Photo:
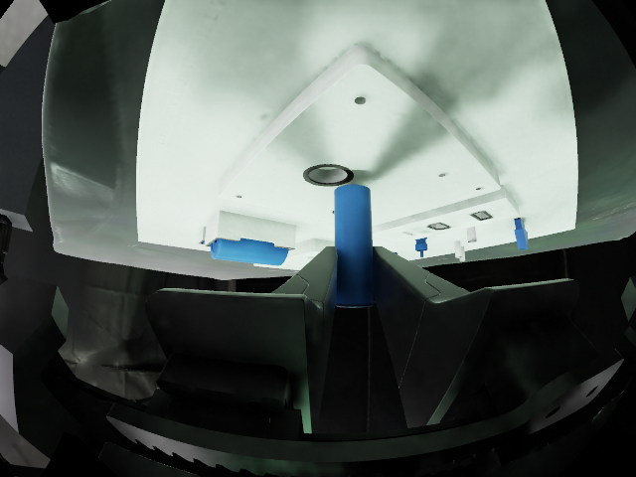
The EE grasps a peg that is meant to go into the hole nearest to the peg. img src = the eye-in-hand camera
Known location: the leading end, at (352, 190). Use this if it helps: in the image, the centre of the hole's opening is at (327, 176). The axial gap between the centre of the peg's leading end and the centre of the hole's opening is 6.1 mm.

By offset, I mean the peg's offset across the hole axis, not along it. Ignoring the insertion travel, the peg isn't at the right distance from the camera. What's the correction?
Bring it closer to the camera.

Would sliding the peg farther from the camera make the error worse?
Yes

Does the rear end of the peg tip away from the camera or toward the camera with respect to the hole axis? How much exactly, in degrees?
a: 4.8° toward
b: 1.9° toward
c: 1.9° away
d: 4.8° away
d

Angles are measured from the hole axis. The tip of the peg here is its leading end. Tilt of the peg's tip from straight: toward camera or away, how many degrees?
Toward, 4.8°

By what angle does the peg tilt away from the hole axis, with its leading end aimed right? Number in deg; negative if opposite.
0.3
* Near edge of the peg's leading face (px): (352, 183)
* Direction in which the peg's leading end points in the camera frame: [0.00, -0.99, 0.15]
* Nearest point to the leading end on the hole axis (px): (327, 188)
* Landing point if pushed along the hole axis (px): (351, 177)
